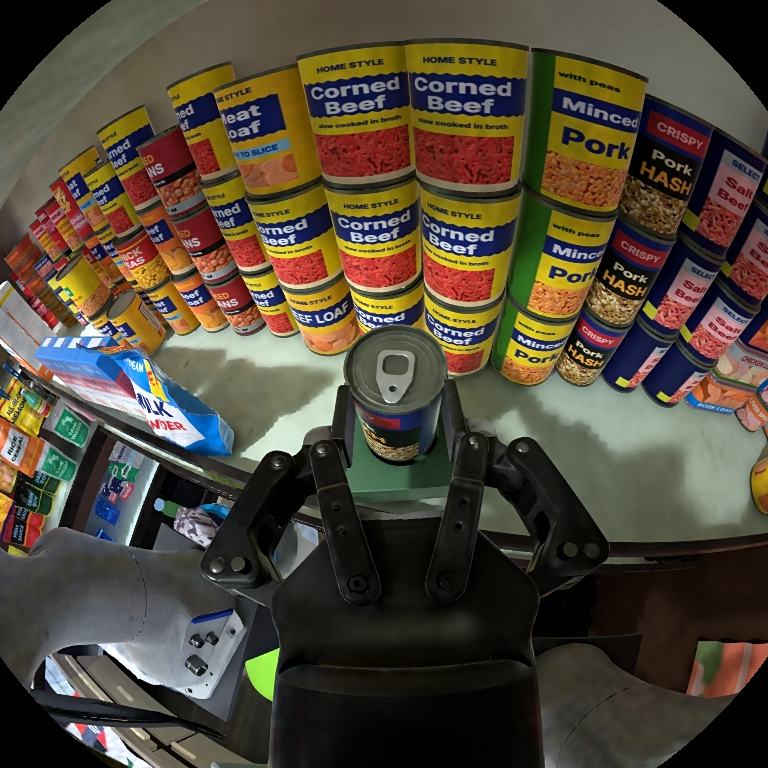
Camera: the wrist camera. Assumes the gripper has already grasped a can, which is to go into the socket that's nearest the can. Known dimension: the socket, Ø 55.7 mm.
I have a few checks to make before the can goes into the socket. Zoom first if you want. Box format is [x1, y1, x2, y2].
[300, 300, 510, 510]
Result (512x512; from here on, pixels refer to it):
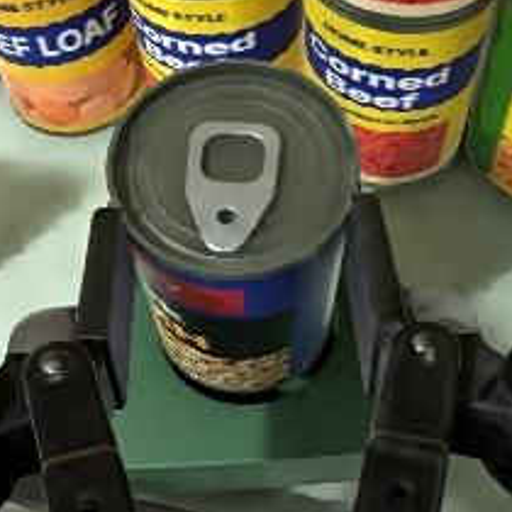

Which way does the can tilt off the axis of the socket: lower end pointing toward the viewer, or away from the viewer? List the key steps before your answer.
Lower end at [243, 307]
50 mm back along its center line: [237, 229]
If it were straight, that would be at [226, 221]
The difference has a component of 10.5 px toward the viewer
At about 3.53 px/mm, that's 10.5 / 3.53 = 3.0 mm
Its rear end leans asin(3.0 / 50) = 3° that way, so its lower end points away from the viewer
=> Away

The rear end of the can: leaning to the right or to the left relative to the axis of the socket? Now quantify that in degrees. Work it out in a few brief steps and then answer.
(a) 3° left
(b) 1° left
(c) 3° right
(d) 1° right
Lower end at [243, 307]
50 mm back along its center line: [237, 229]
If it were straight, that would be at [226, 221]
The difference has a component of 9.7 px to the right
At about 4.14 px/mm, that's 9.7 / 4.14 = 2.3 mm
Its rear end leans asin(2.3 / 50) = 3° that way, so its lower end points to the left
=> c

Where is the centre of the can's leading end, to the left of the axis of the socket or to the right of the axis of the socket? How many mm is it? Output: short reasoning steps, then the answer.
Lower end at [243, 307], socket at [247, 318]
Gap along the axis ≈ 7.3 mm
Pushed straight in, it lands at [245, 317]
Its miss has a component of 1.9 px to the left
Scale that way ≈ 3.27 px/mm
Offset = 1.9 / 3.27 = 0.6 mm
=> Left, 0.6 mm

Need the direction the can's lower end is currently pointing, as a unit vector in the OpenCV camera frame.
[0.07, 0.49, 0.87]

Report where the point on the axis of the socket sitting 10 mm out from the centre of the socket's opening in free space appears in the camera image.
[244, 304]

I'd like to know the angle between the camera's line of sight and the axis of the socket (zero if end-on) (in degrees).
25°

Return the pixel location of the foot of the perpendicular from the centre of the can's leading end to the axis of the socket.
[245, 308]
